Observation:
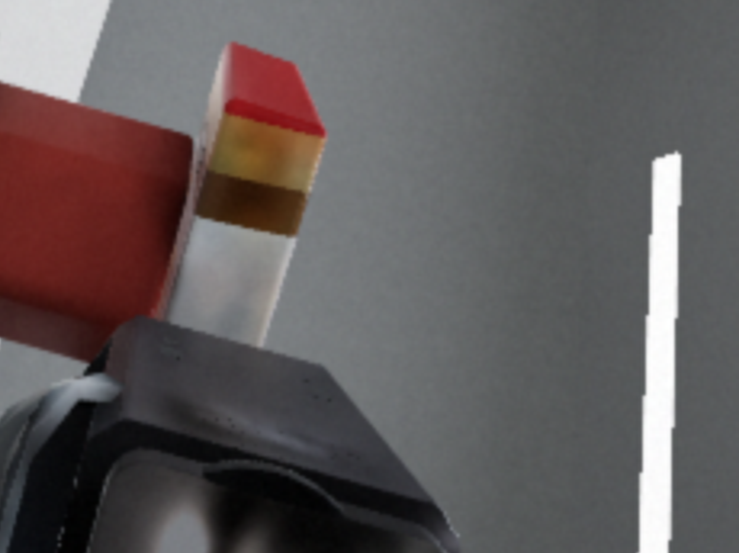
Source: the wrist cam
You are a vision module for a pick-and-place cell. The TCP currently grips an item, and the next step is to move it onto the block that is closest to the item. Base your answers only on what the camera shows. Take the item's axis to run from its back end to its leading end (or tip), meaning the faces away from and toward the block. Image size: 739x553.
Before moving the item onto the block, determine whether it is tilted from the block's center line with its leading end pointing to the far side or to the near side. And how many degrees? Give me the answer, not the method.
Far side, 1°
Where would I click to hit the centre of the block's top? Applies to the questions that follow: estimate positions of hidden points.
(166, 250)
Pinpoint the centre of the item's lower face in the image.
(170, 253)
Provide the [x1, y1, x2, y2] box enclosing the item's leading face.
[102, 35, 225, 523]
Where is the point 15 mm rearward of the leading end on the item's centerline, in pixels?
(247, 274)
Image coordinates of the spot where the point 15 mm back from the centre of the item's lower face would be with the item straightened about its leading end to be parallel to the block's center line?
(247, 274)
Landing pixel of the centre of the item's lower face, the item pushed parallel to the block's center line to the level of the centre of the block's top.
(164, 251)
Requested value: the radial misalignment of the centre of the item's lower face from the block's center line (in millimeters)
3.6 mm
